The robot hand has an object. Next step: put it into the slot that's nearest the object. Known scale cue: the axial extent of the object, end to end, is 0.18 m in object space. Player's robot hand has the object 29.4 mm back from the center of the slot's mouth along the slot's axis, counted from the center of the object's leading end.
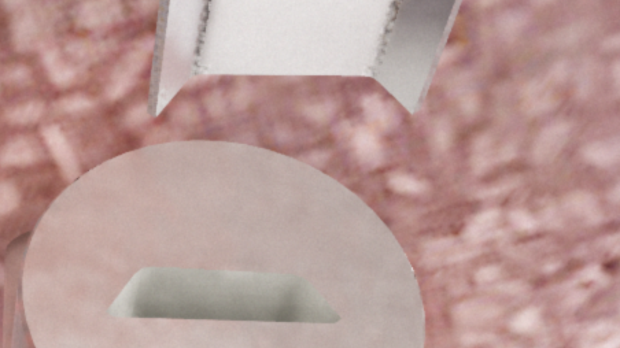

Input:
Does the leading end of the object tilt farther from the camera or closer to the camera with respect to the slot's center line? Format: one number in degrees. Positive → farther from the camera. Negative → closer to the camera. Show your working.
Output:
If it were straight, the object would be seen about 44° from end-on
It's seen about 38° from end-on
Its rear end leans 44 - 38 = 6° closer to the camera, so its leading end points farther from the camera
=> +6
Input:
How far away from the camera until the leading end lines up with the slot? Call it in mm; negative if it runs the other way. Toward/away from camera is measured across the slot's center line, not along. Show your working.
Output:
Leading end at (281, 90), slot at (221, 294)
Gap along the axis ≈ 29.4 mm
Pushed straight in, it lands at (218, 296)
Its miss has a component of 3.3 px closer to the camera
Scale that way ≈ 8.34 px/mm
Offset = 3.3 / 8.34 = 0.4 mm
=> +0.4
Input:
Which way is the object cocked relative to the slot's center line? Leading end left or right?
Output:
right
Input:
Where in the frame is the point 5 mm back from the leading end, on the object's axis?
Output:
(290, 50)
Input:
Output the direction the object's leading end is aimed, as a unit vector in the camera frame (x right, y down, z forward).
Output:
[0.04, 0.45, 0.89]
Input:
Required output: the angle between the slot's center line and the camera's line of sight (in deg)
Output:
36 degrees
